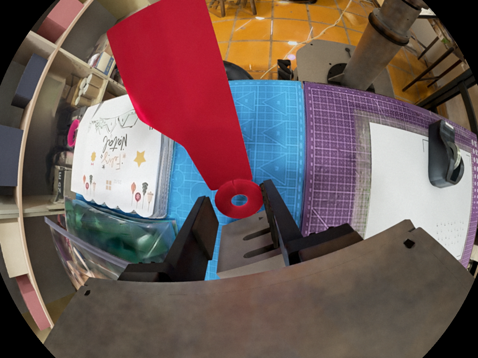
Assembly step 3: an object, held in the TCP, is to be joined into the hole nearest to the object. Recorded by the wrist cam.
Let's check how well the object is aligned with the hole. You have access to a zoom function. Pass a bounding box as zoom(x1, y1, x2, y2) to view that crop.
zoom(100, 70, 360, 330)
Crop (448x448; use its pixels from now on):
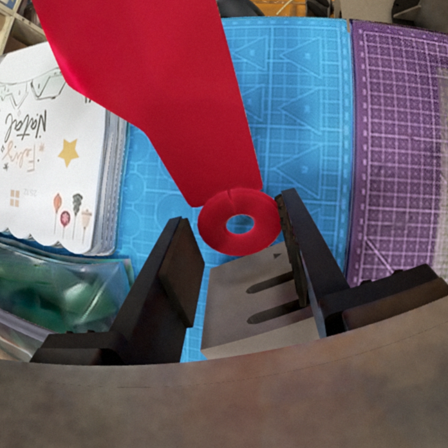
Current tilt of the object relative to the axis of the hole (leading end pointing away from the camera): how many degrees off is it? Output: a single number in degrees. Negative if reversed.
5
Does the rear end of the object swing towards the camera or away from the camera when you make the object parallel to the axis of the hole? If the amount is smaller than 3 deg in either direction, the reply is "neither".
Away
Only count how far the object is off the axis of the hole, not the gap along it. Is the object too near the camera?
Yes
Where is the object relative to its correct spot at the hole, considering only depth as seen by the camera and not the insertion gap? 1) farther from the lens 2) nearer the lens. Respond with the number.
2
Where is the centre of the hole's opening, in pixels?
(280, 279)
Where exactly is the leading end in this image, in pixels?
(256, 252)
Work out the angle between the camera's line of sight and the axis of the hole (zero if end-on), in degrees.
51
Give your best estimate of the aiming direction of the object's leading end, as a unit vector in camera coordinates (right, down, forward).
[0.41, 0.80, 0.43]
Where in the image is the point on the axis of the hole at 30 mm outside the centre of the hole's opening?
(259, 236)
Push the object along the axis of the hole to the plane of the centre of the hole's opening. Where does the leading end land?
(274, 286)
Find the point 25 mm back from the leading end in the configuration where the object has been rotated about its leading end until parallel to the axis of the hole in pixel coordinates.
(234, 211)
